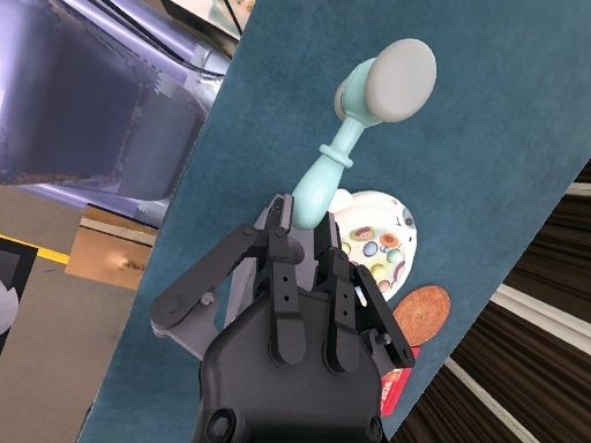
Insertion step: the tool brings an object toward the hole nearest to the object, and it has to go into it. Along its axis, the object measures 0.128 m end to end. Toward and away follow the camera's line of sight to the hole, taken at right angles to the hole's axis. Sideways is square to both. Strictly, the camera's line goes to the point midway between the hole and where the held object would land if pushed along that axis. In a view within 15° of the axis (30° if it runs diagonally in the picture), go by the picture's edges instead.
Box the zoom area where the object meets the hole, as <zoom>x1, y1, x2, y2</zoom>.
<zoom>200, 130, 400, 330</zoom>
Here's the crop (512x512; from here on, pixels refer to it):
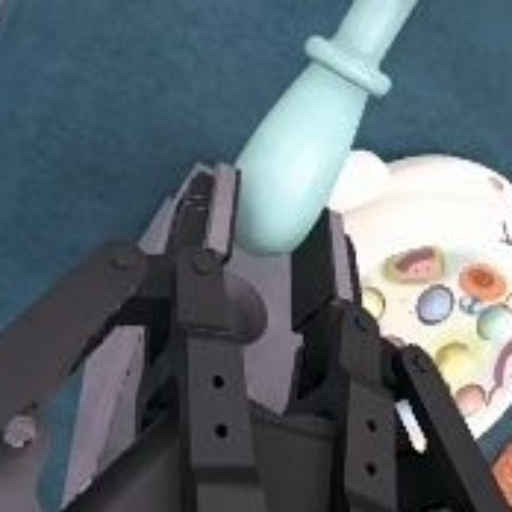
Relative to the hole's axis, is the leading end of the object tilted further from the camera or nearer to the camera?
nearer
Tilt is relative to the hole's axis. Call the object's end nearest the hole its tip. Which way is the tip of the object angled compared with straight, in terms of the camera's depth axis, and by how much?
Toward the camera, 17.4°
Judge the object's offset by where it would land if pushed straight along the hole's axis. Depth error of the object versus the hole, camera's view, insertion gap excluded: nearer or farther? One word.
nearer
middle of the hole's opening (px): (229, 305)
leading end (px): (242, 250)
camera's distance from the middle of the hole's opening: 19.3 cm
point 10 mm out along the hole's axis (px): (241, 291)
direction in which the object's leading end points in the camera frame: [-0.47, 0.81, 0.36]
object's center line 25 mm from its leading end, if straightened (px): (282, 202)
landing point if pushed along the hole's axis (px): (199, 301)
